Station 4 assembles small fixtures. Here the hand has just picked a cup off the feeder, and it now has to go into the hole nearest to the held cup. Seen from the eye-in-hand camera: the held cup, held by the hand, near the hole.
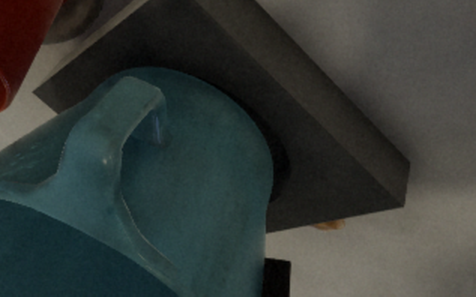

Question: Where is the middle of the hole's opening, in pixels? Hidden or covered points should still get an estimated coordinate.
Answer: [193, 143]
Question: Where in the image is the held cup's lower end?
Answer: [182, 141]
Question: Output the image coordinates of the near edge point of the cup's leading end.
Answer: [213, 82]
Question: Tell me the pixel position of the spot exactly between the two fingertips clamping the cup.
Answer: [255, 278]
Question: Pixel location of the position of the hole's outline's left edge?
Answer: [105, 94]
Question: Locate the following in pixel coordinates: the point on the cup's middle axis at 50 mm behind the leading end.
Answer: [105, 272]
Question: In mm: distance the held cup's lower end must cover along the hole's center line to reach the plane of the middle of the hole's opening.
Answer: 4 mm
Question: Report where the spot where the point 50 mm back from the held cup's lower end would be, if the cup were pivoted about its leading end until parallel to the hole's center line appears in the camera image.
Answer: [105, 280]
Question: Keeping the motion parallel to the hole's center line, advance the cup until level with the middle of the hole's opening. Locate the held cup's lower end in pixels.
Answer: [187, 131]
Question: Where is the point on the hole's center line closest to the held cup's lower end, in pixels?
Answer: [188, 153]
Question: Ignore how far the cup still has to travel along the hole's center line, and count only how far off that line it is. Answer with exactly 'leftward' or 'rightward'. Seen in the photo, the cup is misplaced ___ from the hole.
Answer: leftward
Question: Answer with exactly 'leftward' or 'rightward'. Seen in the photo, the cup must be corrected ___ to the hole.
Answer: rightward
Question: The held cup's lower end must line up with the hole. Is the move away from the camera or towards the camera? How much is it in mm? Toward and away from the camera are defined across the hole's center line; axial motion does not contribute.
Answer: Away, 5 mm
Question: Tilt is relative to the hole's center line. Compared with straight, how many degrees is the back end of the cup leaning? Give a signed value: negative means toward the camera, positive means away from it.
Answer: -6°
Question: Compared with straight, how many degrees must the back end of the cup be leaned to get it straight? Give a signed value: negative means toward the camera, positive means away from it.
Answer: +6°
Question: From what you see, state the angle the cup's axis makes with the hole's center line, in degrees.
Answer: 6 deg
